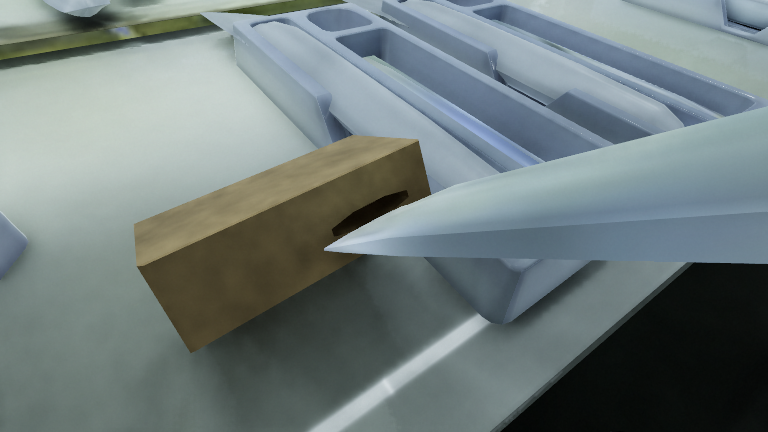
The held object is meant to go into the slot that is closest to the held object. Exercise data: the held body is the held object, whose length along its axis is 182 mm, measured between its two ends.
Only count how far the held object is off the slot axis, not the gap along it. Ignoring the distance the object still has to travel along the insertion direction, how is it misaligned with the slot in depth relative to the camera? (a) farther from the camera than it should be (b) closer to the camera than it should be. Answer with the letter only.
b
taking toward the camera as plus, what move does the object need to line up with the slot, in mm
-4.5 mm
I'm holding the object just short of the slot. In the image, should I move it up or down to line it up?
up
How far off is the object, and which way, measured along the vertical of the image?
3.9 mm toward the bottom
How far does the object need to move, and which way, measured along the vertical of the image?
3.9 mm toward the top
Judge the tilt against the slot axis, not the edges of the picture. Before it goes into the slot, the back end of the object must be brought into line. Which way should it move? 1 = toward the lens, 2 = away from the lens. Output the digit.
2
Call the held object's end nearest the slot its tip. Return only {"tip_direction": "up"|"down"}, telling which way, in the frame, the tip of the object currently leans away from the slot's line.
{"tip_direction": "down"}
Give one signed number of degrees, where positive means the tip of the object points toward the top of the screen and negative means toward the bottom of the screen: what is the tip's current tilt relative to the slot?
-13
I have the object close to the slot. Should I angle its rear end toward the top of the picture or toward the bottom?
Bottom
